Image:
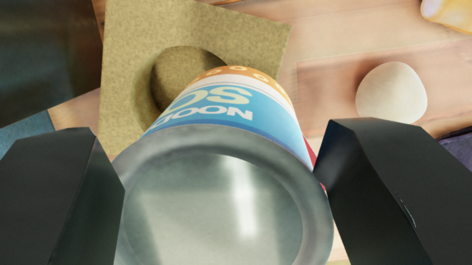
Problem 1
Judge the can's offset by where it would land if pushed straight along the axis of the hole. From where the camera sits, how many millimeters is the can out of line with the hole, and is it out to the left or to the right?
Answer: 29 mm, to the right
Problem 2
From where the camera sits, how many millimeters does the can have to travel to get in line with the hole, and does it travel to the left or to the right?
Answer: 29 mm, to the left
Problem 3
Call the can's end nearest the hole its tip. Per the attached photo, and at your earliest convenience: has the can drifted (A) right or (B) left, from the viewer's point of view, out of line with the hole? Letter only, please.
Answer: A
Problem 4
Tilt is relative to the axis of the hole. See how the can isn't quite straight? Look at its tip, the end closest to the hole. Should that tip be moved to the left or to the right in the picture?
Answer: Left
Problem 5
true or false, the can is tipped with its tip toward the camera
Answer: true
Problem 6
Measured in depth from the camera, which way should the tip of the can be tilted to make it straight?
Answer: Away from the camera
